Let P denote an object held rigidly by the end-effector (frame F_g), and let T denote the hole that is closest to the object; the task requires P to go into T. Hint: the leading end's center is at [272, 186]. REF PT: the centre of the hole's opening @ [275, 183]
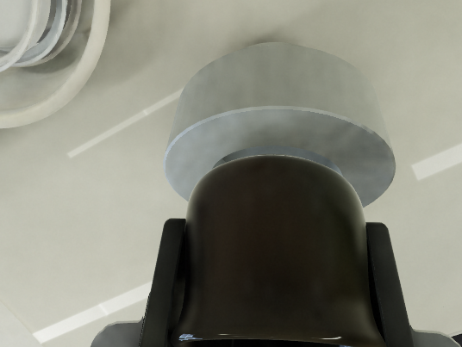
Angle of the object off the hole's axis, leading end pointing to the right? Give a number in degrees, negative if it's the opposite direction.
-1

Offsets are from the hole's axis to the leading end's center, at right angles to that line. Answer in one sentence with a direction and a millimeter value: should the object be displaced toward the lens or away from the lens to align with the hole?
It should be displaced 22.8 mm away from the lens.

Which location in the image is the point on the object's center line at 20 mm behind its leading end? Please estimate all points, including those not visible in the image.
[273, 243]

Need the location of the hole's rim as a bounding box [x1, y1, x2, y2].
[210, 145, 343, 211]

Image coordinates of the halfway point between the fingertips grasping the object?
[273, 221]

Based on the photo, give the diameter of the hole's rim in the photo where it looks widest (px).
133 px

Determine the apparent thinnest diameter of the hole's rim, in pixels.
65 px

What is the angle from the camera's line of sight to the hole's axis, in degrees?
61°

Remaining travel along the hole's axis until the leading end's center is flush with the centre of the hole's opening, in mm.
13.9 mm

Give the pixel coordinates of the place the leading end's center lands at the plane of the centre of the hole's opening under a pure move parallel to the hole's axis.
[273, 153]
